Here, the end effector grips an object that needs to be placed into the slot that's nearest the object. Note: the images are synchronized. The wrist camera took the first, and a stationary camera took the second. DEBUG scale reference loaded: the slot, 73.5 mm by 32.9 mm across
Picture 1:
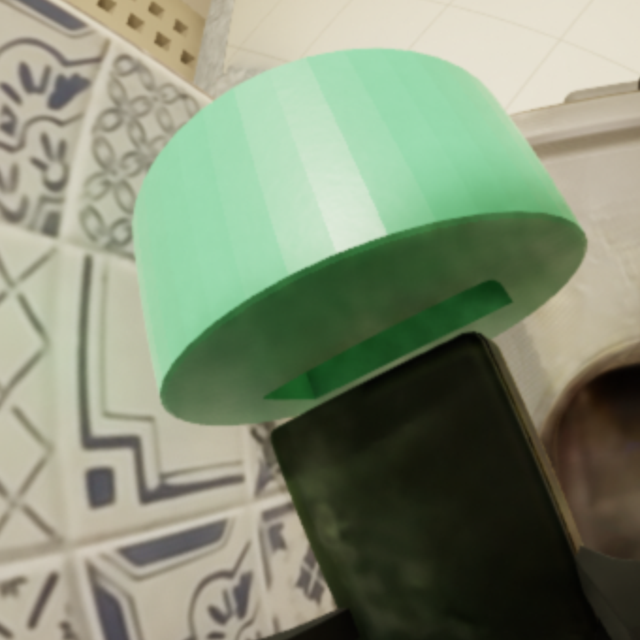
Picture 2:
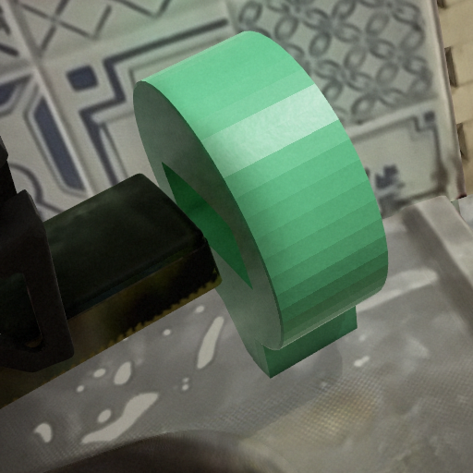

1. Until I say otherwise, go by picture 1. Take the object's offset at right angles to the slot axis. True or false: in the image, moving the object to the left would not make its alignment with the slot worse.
False
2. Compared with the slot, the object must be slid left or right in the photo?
Right
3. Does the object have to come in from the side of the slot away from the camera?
Yes
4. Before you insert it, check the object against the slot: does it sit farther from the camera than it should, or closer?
Farther
